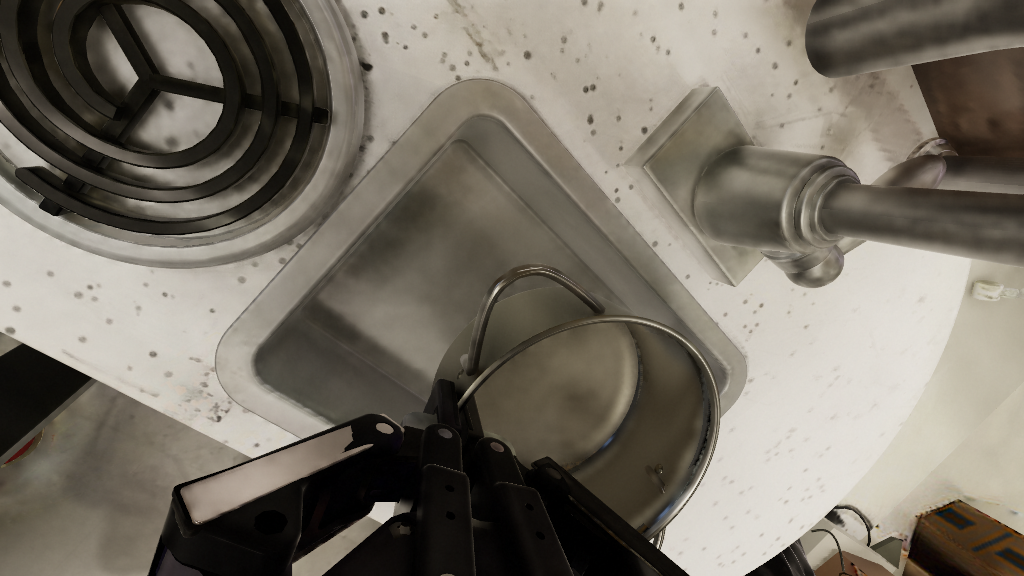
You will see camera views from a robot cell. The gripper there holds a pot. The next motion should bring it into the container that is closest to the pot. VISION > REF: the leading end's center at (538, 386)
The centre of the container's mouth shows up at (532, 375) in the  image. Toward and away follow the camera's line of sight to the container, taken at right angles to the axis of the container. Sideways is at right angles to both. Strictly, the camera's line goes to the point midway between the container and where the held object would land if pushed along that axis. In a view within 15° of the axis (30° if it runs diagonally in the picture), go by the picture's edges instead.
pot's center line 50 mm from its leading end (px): (576, 444)
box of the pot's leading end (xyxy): [441, 294, 625, 468]
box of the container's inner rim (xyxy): [239, 101, 735, 558]
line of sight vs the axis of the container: 34°
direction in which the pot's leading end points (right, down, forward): [-0.28, -0.31, 0.91]
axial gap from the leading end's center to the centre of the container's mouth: 1.5 mm
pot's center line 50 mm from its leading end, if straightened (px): (576, 443)
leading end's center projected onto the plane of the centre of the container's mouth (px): (537, 385)
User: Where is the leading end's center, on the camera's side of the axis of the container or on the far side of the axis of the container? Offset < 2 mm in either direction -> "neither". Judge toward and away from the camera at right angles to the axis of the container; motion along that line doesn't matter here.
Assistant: far side
